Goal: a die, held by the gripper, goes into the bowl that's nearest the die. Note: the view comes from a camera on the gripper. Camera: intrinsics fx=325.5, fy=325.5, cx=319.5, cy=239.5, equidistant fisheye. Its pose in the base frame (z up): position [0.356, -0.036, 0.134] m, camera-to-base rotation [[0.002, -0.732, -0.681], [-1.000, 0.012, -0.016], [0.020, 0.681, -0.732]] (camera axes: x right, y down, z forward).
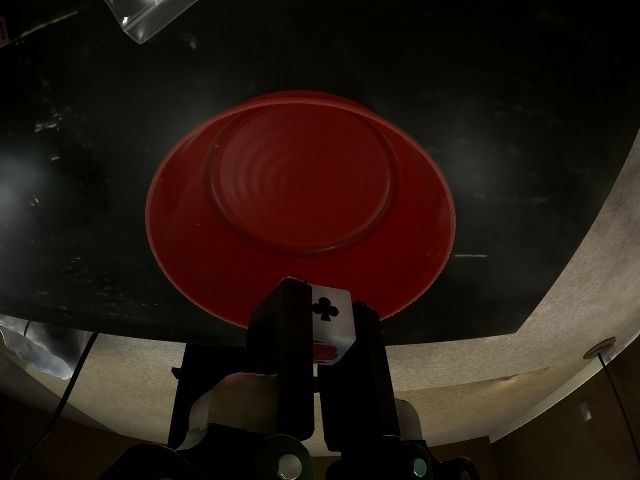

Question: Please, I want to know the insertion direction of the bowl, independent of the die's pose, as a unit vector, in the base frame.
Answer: [0.00, 0.00, -1.00]
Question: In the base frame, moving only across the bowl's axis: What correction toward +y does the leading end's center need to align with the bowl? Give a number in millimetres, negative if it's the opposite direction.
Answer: 5.9
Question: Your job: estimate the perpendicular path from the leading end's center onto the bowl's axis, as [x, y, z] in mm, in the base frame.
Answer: [-12.9, 5.9, 0.0]
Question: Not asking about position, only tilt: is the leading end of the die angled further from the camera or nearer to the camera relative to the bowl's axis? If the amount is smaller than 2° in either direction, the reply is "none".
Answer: none
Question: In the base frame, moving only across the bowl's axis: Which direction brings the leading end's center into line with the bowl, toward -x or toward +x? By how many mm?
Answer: 12.9 mm -x
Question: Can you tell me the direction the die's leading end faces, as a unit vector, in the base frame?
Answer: [0.00, 0.01, -1.00]
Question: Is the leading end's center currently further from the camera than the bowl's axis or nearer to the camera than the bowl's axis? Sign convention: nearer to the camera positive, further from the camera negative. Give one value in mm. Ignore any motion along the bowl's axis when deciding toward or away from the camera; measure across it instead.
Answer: 13.1
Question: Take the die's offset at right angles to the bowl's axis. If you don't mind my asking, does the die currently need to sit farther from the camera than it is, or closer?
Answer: farther
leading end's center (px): [314, 301]
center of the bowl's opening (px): [298, 256]
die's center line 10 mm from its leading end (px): [315, 332]
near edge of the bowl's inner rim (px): [298, 103]
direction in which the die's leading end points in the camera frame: [-0.03, -0.68, 0.73]
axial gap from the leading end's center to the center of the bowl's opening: 30.3 mm
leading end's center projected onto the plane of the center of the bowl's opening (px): [314, 230]
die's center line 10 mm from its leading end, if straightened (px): [315, 332]
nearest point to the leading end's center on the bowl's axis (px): [296, 326]
